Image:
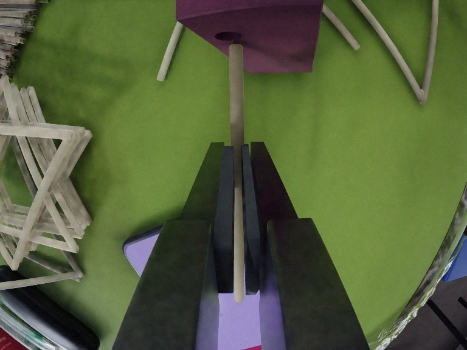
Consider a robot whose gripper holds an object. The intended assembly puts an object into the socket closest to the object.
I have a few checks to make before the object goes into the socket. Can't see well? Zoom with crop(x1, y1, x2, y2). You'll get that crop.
crop(150, 0, 280, 130)
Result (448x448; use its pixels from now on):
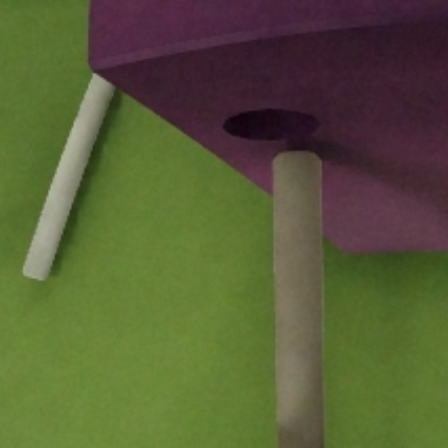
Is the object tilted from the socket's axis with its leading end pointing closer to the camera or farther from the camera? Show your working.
If it were straight, the object would be seen about 73° from end-on
It's seen about 78° from end-on
Its rear end leans 78 - 73 = 5° farther from the camera, so its leading end points closer to the camera
Answer: closer
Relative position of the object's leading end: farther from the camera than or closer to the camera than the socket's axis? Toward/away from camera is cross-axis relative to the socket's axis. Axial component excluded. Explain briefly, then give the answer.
Leading end at [296, 154], socket at [271, 125]
Gap along the axis ≈ 1.2 mm
Pushed straight in, it lands at [296, 142]
Its miss has a component of 17.0 px farther from the camera
Scale that way ≈ 3.65 px/mm
Offset = 17.0 / 3.65 = 4.7 mm
Answer: farther
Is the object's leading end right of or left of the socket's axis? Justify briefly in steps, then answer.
Leading end at [296, 154], socket at [271, 125]
Gap along the axis ≈ 1.2 mm
Pushed straight in, it lands at [296, 142]
Its miss has a component of 24.5 px right
Scale that way ≈ 11.91 px/mm
Offset = 24.5 / 11.91 = 2.1 mm
Answer: right
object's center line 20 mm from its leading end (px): [300, 376]
